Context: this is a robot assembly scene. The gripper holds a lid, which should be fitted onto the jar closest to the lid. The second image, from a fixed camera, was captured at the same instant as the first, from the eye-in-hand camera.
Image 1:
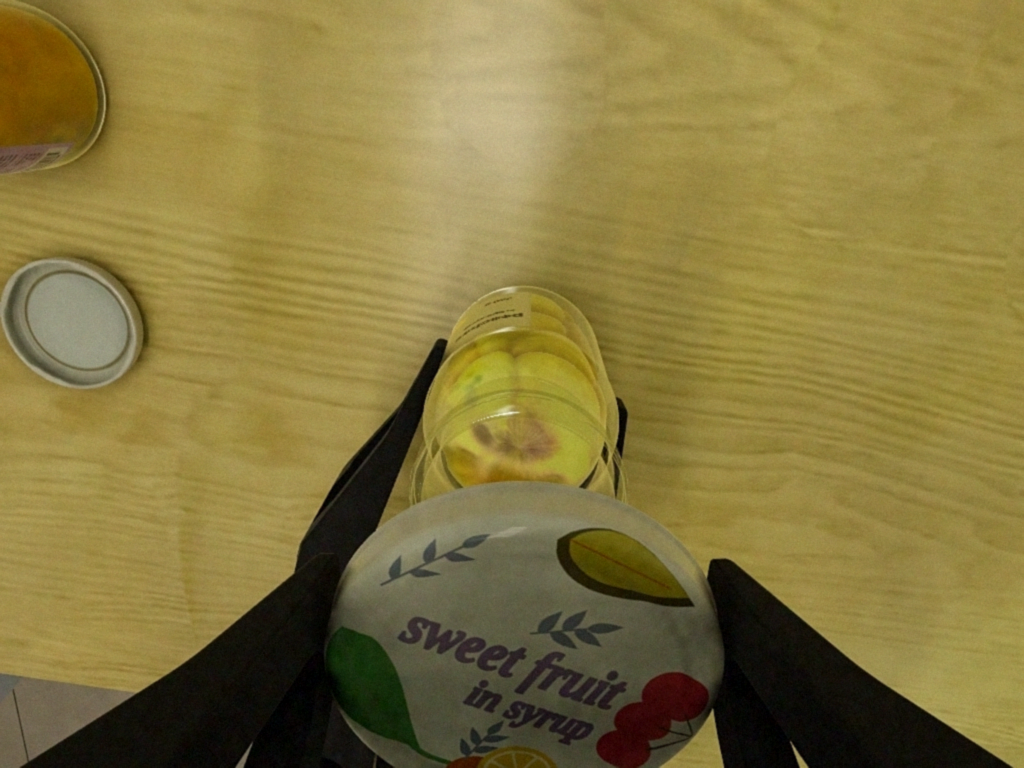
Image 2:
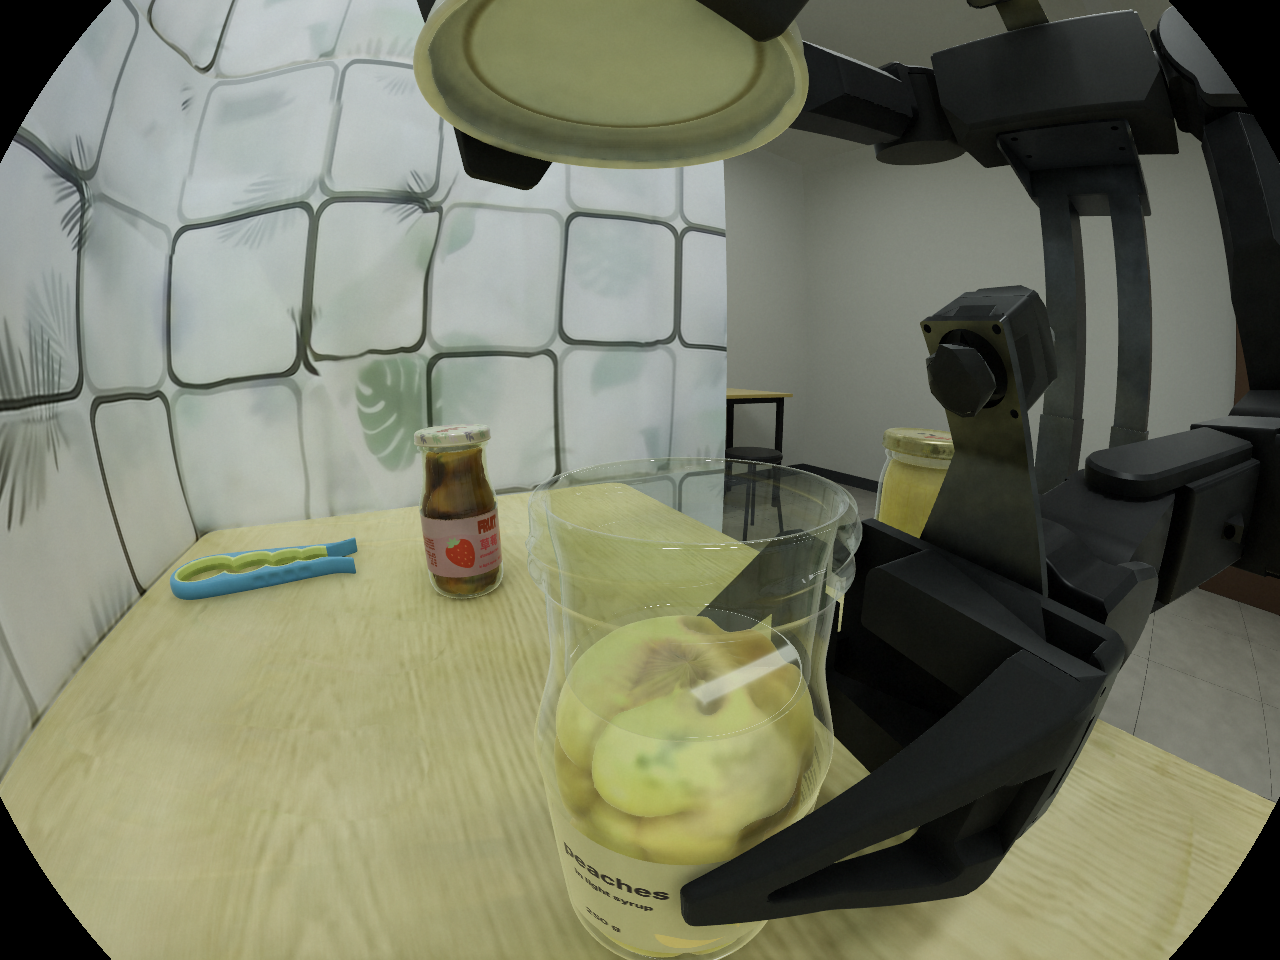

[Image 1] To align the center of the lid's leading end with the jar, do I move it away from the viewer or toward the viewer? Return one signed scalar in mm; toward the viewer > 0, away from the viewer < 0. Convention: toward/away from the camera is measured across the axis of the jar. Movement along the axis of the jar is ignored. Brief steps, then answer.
Image 1: leading end at (523, 637), jar at (517, 509)
Image 2: leading end at (607, 93), jar at (693, 486)
Let g be the gap along the axis, d the offset away from image 1's camera, and s the offset to the right in image 1
s ≈ 1.5 mm
In image 1 it looks 19.6 mm out along the axis: 0.52 g + 0.86 d - 0.01 s = 19.6
In image 2 it looks 59.0 mm out along the axis: 0.97 g + 0.16 d + 0.18 s = 59.0
Solving: g = 63.1 mm, d = -15.3 mm
Final answer: -15.3

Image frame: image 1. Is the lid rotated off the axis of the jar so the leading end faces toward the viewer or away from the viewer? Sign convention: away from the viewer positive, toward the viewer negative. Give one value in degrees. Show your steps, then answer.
Leading end at (523, 637)
10 mm back along its center line: (522, 691)
If it were straight, that would be at (522, 686)
The difference has a component of 5.1 px away from the viewer
At about 5.44 px/mm, that's 5.1 / 5.44 = 0.9 mm
Its back end leans asin(0.9 / 10) = 5° that way, so its leading end points toward the viewer
Final answer: -5

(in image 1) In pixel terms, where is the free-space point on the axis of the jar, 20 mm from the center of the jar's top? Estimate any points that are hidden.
(516, 557)

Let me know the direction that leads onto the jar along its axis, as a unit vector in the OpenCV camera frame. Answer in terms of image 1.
[0.02, -0.36, 0.93]

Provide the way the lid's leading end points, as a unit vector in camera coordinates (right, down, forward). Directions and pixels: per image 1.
[0.02, -0.45, 0.89]

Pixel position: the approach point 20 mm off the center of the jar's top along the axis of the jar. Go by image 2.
(695, 363)

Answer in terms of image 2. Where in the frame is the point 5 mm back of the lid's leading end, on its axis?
(610, 70)

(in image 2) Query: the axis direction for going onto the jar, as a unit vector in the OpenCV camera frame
[0.01, 0.97, 0.23]

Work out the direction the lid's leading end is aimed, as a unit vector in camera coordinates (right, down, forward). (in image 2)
[-0.07, 0.98, 0.18]

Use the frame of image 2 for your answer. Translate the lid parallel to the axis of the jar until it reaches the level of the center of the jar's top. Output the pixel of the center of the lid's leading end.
(609, 499)

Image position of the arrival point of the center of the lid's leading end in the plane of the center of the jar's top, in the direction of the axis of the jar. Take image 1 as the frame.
(525, 454)

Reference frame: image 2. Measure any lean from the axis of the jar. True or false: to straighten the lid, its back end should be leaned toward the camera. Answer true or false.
true
